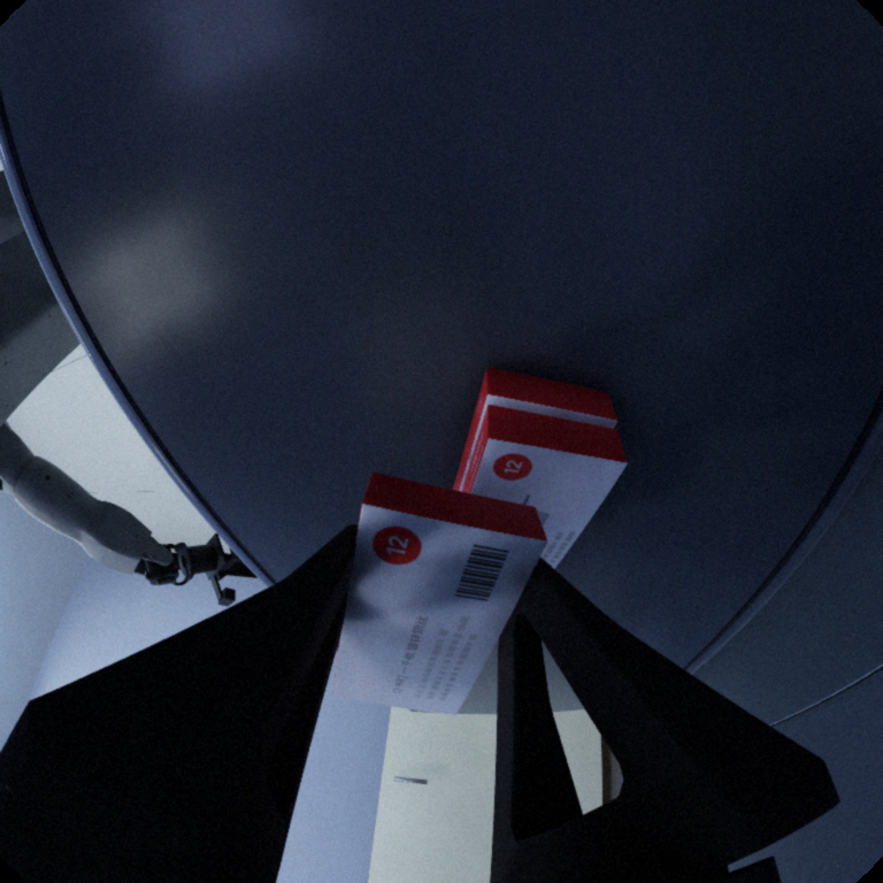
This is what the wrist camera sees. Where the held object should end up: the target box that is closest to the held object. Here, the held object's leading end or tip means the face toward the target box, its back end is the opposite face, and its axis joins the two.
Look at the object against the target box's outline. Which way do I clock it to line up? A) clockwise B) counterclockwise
B

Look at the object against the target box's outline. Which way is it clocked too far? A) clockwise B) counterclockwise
A

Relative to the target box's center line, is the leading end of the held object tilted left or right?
left

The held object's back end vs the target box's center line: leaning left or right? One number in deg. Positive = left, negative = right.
-5

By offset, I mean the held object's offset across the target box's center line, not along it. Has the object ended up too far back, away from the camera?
No

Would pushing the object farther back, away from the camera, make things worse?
No

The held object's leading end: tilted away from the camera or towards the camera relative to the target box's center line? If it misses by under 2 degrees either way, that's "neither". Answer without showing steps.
away

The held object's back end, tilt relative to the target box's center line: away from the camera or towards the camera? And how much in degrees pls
20 degrees towards

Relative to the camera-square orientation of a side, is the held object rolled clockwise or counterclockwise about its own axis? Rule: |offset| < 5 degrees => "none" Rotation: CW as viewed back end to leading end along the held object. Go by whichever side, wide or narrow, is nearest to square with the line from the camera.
clockwise

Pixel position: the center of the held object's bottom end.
(421, 600)

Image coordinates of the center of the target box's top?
(520, 532)

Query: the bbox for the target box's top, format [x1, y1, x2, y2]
[440, 437, 631, 589]

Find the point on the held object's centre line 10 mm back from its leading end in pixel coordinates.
(420, 629)

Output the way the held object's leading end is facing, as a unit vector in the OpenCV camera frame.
[0.00, -0.39, 0.92]

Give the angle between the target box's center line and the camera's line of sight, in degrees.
56

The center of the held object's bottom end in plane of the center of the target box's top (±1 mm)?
no

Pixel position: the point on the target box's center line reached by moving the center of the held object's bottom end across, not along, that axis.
(523, 609)

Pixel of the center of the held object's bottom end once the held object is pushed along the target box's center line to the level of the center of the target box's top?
(430, 523)
